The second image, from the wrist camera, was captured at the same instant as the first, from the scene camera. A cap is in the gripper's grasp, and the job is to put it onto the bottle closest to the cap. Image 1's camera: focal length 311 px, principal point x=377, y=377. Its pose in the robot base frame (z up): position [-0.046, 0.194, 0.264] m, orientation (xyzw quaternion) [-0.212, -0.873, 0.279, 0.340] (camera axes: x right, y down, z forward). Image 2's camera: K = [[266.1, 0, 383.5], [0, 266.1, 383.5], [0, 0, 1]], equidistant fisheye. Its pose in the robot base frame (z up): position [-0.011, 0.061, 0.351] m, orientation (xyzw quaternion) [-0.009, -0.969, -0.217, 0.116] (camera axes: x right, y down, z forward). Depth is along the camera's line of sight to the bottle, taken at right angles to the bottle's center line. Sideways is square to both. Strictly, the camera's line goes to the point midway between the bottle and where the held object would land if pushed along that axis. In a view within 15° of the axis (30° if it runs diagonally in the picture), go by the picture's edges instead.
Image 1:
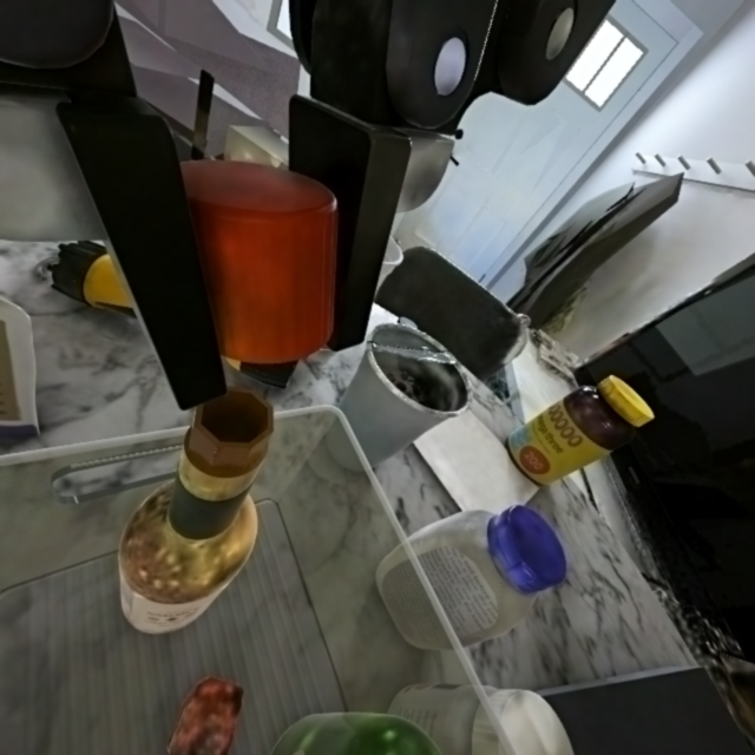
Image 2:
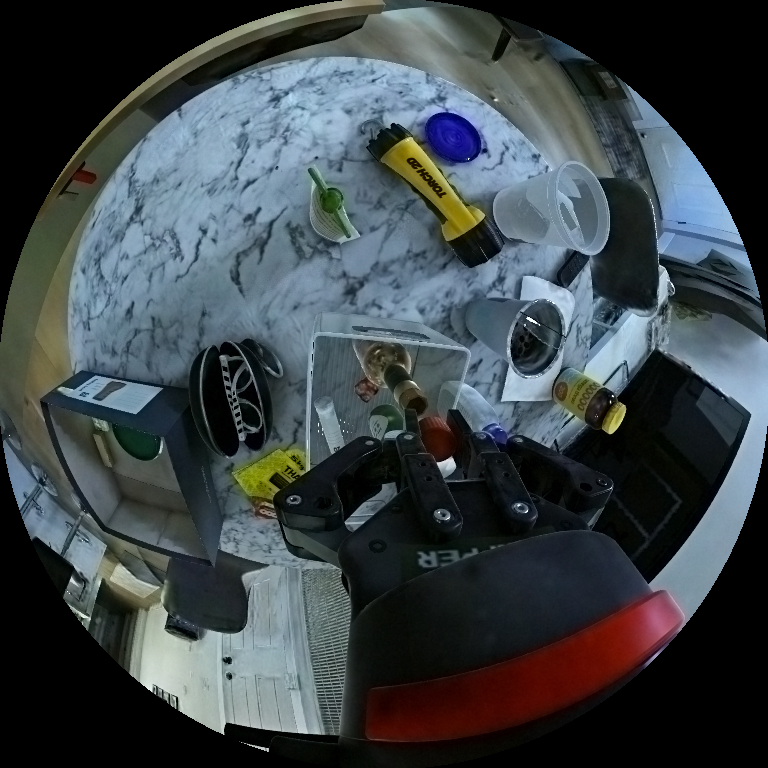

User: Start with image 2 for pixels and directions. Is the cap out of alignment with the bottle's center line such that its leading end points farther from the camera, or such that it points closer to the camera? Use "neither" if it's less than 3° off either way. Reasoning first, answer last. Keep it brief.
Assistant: Leading end at x=431, y=433
20 mm back along its center line: x=437, y=447
If it were straight, that would be at x=443, y=452
The difference has a component of 6.5 px closer to the camera
At about 1.19 px/mm, that's 6.5 / 1.19 = 5.5 mm
Its tail end leans asin(5.5 / 20) = 16° that way, so its leading end points farther from the camera
Answer: farther
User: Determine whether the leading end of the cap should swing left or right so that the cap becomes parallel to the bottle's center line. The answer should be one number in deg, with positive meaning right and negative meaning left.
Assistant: -5
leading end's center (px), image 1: x=266, y=321
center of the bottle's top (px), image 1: x=236, y=415
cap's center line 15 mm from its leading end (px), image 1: x=262, y=235
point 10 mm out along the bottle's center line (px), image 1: x=245, y=391
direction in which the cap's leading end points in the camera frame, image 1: [-0.20, 0.70, 0.68]
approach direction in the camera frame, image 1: [-0.48, 0.63, 0.61]
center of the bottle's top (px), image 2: x=416, y=406
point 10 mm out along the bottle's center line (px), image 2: x=421, y=413
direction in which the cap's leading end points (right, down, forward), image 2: [-0.01, -0.25, 0.97]
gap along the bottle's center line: 32.1 mm
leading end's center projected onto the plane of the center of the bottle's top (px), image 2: x=414, y=407
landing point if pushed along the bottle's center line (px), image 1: x=232, y=420
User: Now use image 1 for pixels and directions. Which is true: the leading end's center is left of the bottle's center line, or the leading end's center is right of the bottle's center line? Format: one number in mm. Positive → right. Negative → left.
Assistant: -0.6
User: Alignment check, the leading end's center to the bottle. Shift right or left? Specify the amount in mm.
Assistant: 0.6 mm right
